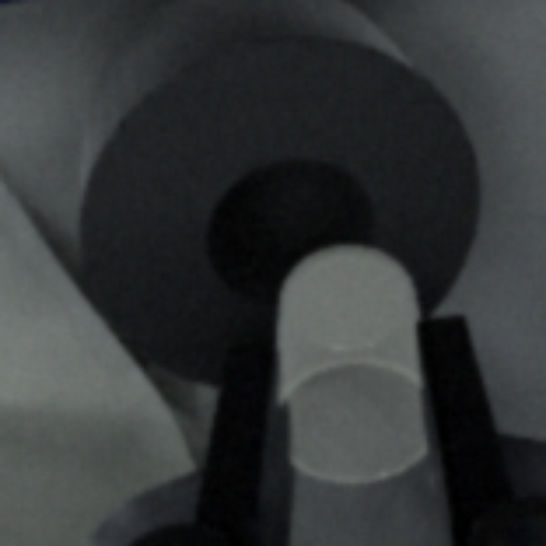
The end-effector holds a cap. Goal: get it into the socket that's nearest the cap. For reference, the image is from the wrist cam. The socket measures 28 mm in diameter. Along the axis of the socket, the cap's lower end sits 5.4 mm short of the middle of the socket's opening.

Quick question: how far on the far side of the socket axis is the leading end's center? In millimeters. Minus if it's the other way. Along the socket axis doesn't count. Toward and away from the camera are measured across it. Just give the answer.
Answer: 12.6
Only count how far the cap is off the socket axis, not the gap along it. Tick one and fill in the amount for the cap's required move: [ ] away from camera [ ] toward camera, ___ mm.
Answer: Toward camera, 12.6 mm
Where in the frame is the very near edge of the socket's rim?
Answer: [261, 166]
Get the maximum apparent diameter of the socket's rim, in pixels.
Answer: 170 px
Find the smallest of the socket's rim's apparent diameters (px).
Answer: 143 px
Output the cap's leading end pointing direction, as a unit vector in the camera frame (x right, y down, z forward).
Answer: [-0.04, -0.51, 0.86]
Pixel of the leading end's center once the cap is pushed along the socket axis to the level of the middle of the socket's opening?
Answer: [339, 281]
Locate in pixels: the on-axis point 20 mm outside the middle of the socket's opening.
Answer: [319, 304]
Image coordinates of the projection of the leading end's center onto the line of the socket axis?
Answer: [298, 252]
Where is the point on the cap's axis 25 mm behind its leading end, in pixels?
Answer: [354, 404]
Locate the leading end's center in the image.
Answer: [347, 299]
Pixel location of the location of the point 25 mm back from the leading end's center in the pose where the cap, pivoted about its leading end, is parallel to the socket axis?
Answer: [391, 397]
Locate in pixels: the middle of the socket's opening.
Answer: [292, 235]
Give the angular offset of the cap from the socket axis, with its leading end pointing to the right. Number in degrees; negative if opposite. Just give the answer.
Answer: 12
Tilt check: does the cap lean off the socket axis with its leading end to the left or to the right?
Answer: Right
